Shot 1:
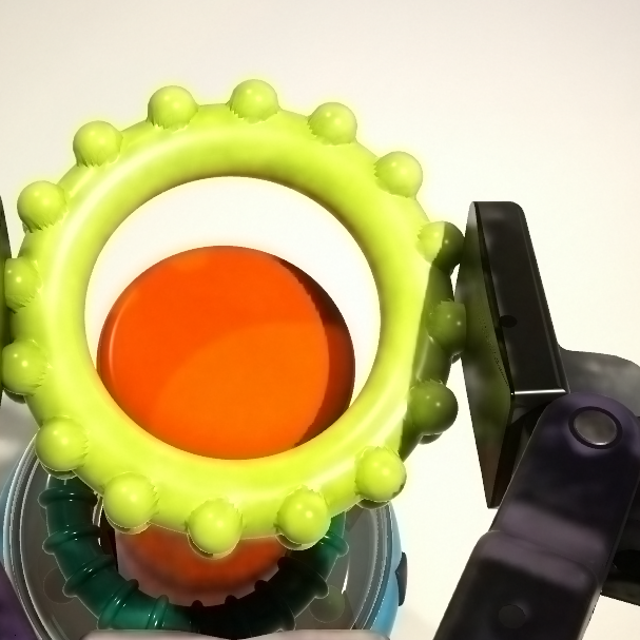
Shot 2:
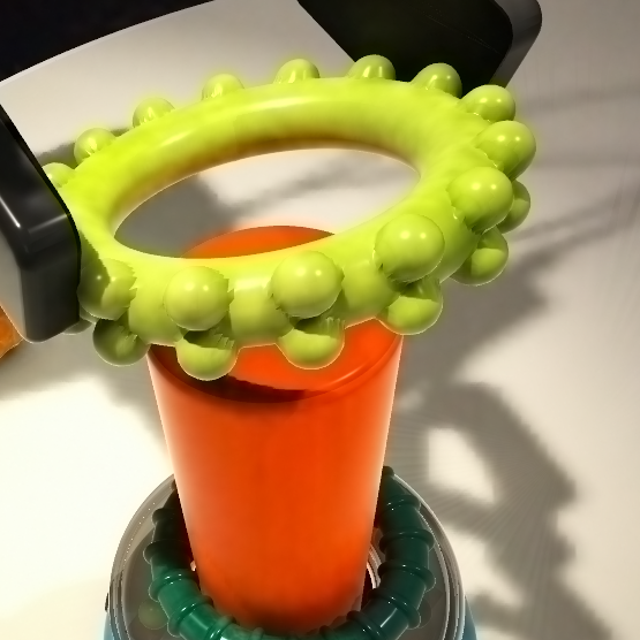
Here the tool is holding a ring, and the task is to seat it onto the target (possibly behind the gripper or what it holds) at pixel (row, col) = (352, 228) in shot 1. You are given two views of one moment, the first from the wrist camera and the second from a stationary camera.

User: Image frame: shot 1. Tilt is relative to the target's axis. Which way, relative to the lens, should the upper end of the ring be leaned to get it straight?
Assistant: Away from the lens

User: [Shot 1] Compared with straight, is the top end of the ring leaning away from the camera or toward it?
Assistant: Toward

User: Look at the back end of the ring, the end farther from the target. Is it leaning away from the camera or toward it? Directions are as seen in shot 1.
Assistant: Toward it
